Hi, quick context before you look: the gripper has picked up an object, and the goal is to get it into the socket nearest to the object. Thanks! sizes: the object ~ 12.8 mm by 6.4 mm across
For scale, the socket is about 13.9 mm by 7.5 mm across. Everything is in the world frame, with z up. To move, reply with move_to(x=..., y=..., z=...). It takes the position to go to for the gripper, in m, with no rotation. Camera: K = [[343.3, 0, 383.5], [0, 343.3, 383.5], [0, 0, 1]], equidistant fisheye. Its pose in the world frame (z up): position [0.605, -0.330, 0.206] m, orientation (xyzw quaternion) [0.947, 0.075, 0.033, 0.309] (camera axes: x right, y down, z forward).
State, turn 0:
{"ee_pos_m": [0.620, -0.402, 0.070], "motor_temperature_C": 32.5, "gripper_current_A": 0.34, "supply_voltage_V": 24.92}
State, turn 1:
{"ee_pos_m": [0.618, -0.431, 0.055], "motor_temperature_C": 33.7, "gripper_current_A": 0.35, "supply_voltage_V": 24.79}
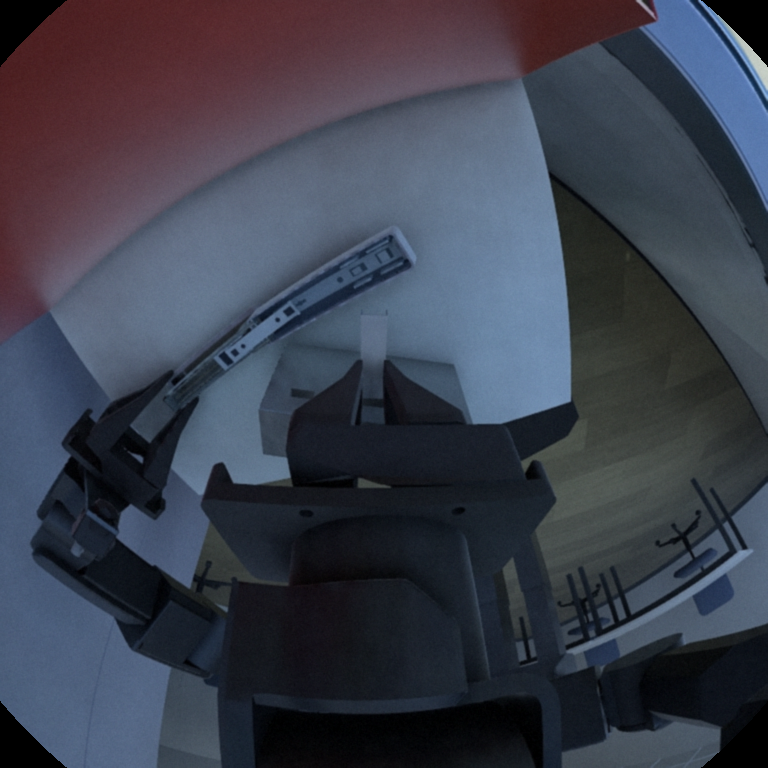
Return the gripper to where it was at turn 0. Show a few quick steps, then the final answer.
Now at [0.618, -0.431, 0.055]
Move by [0.002, 0.029, 0.015]
x: 0.618 + 0.002 = 0.620
y: -0.431 + 0.029 = -0.402
z: 0.055 + 0.015 = 0.070
=> move_to(x=0.620, y=-0.402, z=0.070)
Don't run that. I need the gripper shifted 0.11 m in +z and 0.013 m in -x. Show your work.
Now at [0.618, -0.431, 0.055]
Move by [-0.013, 0.000, 0.110]
x: 0.618 - 0.013 = 0.605
y: -0.431 + 0.000 = -0.431
z: 0.055 + 0.110 = 0.165
=> move_to(x=0.605, y=-0.431, z=0.165)
